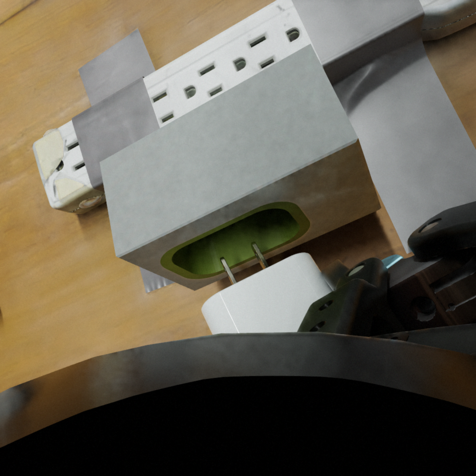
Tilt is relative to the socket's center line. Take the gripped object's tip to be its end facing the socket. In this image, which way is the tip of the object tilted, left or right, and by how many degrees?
Left, 11 degrees

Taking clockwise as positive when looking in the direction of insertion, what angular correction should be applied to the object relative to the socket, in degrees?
-19°

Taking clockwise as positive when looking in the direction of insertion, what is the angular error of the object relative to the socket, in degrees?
19°

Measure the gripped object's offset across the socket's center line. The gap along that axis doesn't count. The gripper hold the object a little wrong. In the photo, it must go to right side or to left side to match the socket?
Right side

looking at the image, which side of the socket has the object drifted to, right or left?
left

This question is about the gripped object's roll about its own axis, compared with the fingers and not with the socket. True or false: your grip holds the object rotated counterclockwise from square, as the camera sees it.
False

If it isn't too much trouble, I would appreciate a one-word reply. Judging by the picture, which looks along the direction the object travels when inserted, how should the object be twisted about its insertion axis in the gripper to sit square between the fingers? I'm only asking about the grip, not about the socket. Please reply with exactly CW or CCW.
CCW

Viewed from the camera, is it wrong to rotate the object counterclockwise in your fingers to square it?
No
